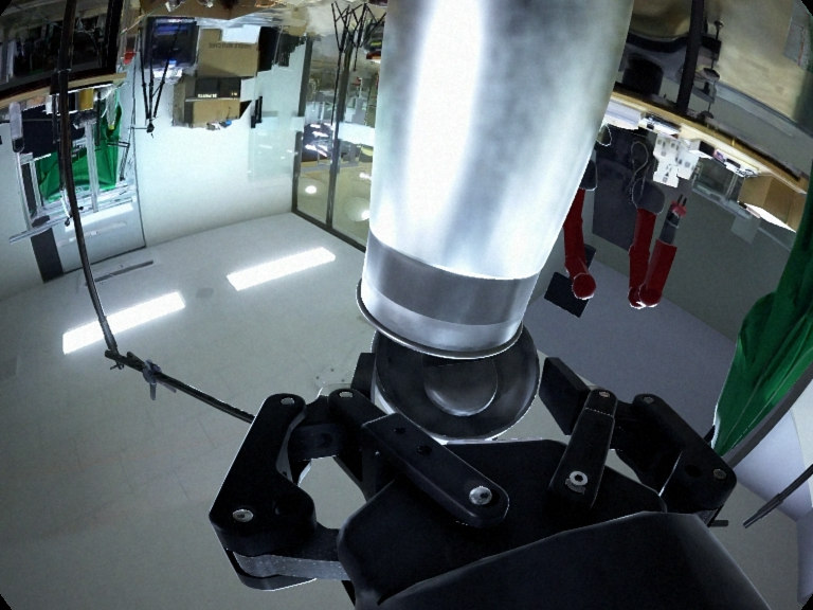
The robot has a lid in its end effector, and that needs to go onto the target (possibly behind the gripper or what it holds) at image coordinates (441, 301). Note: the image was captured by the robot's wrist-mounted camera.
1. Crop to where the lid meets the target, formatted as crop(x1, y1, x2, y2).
crop(270, 130, 700, 560)
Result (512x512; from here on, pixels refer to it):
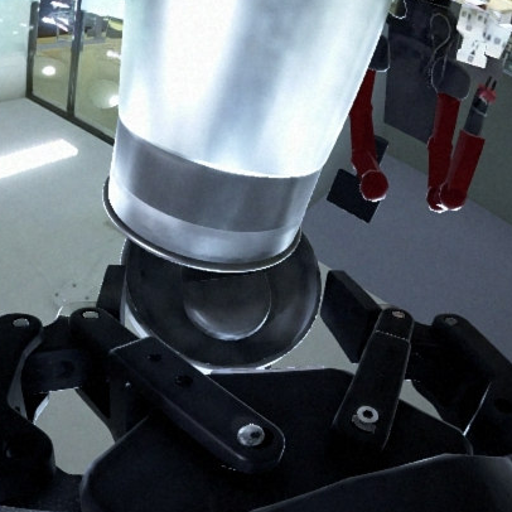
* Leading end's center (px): [226, 267]
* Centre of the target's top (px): [204, 204]
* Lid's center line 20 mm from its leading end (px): [216, 287]
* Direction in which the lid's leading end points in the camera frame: [0.09, -0.57, -0.82]
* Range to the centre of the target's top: 16.8 cm
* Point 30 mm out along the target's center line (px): [189, 259]
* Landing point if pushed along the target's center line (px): [238, 230]
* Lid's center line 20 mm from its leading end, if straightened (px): [214, 300]
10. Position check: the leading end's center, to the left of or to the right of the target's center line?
Right
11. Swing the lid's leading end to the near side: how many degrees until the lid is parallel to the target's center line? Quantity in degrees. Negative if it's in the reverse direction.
-21.8
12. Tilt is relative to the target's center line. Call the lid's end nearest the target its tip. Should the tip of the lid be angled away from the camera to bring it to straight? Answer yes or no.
yes
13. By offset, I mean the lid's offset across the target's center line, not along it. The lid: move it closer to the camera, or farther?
Farther
